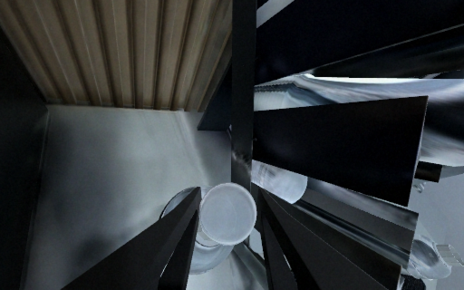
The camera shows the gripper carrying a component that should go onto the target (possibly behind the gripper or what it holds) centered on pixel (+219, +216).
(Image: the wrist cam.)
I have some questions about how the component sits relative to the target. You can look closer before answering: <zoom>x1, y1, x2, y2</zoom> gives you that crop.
<zoom>200, 150, 300, 250</zoom>
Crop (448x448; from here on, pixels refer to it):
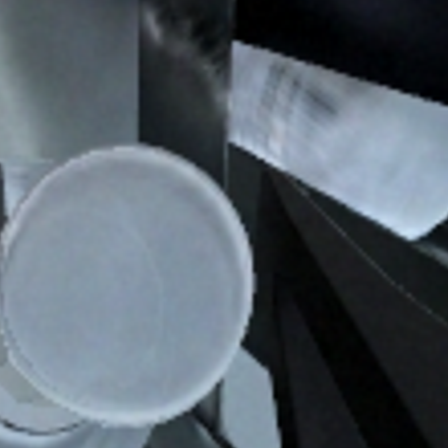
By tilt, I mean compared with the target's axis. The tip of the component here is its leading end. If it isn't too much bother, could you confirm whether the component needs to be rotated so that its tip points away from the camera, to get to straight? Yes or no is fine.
No
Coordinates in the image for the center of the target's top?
(85, 298)
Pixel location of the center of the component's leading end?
(127, 282)
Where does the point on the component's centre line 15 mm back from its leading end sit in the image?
(130, 272)
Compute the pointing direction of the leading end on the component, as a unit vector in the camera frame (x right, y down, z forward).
[-0.04, 0.50, 0.86]
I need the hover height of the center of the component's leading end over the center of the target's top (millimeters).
20
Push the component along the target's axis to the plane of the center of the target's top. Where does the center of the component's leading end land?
(83, 299)
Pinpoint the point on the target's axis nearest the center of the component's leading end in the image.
(130, 282)
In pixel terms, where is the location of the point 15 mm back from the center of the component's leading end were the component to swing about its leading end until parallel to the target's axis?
(169, 267)
